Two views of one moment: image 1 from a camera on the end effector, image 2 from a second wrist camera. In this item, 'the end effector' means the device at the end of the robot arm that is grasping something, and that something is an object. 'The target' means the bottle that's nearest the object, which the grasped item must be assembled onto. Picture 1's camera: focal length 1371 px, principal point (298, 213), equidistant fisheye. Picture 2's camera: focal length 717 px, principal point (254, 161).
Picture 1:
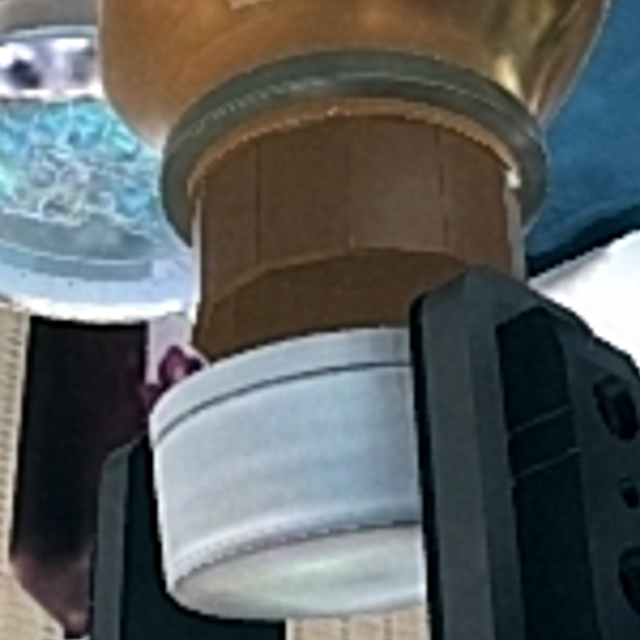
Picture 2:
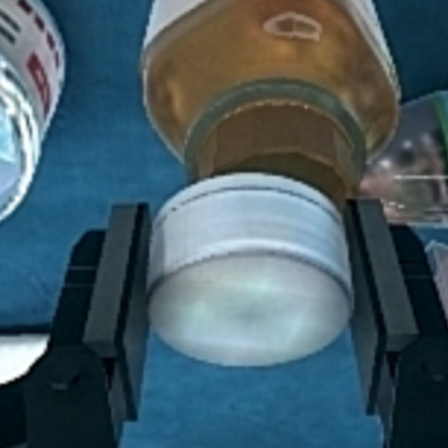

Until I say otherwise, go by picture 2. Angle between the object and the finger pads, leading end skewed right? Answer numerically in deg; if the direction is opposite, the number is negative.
0.4
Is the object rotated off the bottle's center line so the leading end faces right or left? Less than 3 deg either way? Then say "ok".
ok
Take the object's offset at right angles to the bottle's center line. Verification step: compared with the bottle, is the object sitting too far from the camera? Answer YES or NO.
YES
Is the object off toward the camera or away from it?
away
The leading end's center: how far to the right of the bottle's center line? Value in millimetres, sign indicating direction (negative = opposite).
-6.6
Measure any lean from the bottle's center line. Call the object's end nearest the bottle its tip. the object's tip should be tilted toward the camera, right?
no
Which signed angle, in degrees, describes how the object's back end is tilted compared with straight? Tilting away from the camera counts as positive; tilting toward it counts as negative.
+7.5°
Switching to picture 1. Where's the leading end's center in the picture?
(344, 406)
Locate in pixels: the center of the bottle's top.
(360, 334)
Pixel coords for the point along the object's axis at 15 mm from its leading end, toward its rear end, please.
(362, 543)
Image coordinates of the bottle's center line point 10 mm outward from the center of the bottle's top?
(364, 424)
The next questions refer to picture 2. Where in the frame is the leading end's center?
(248, 240)
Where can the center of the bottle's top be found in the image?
(278, 211)
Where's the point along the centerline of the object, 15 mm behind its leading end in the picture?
(249, 299)
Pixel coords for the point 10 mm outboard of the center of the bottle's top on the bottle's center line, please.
(280, 244)
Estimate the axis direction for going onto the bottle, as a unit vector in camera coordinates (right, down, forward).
[-0.01, -0.61, 0.79]
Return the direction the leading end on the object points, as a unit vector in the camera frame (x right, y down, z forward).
[-0.02, -0.71, 0.71]
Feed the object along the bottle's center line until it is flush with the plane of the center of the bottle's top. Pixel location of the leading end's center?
(248, 225)
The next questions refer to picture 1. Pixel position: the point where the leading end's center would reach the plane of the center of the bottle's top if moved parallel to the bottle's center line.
(343, 367)
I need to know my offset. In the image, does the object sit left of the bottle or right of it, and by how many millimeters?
Left of it, 2.0 mm
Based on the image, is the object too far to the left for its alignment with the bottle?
Yes
